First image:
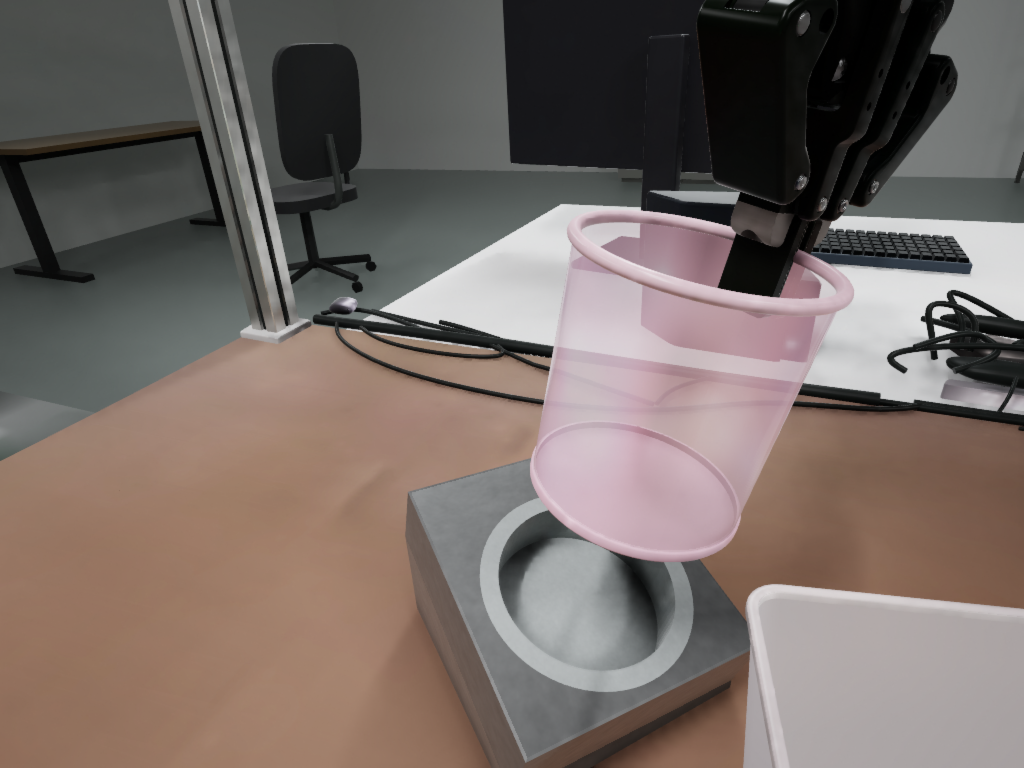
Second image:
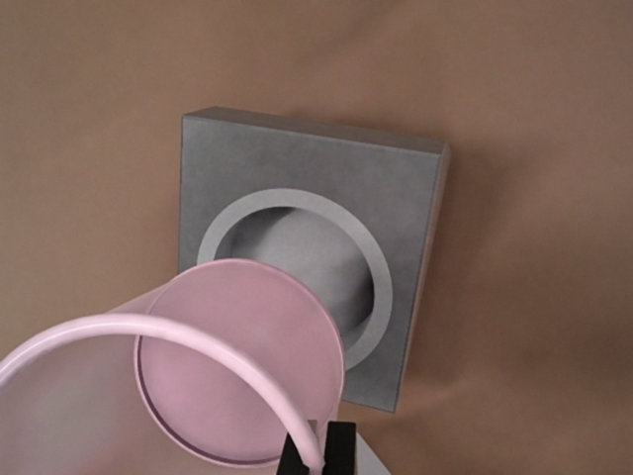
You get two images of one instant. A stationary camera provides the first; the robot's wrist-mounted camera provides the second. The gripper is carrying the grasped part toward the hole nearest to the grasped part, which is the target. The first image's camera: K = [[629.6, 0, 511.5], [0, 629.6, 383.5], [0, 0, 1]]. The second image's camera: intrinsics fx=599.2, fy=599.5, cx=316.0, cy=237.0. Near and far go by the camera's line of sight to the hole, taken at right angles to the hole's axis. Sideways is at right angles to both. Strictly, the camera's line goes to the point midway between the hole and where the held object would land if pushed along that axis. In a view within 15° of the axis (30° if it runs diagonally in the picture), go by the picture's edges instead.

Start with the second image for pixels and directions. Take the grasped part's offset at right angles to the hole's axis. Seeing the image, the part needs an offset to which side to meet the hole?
The left

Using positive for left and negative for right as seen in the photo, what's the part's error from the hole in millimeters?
-1 mm

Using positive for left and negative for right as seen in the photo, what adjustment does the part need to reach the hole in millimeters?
+1 mm

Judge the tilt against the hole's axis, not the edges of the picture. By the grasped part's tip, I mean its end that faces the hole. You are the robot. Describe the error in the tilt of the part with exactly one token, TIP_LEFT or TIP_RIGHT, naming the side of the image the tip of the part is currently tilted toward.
TIP_LEFT

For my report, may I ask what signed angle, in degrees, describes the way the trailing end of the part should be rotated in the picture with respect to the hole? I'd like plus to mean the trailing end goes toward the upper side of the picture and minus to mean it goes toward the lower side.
-10°

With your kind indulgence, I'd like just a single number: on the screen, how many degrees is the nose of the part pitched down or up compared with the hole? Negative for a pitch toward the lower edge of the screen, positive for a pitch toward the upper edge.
-10°

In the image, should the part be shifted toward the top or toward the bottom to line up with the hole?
Toward the top
